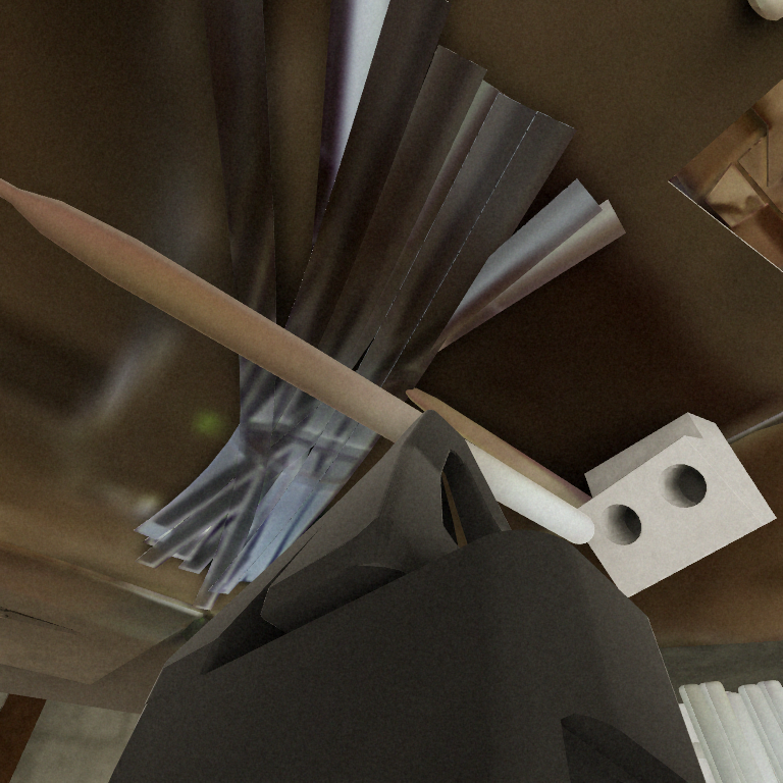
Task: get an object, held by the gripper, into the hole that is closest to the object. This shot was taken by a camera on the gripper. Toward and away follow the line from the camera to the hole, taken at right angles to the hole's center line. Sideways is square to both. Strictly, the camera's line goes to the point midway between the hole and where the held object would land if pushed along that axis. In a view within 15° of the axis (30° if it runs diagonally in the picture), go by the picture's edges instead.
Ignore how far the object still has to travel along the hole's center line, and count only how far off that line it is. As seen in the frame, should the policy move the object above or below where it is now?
Below
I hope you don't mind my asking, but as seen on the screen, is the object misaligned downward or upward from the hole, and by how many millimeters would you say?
Upward, 1.0 mm
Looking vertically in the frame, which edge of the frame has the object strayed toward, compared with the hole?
The top edge
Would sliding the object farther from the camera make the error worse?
Yes
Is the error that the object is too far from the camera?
Yes
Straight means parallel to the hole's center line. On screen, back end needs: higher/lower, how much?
Lower, 19°
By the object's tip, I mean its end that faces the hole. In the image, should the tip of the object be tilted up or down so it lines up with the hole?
up
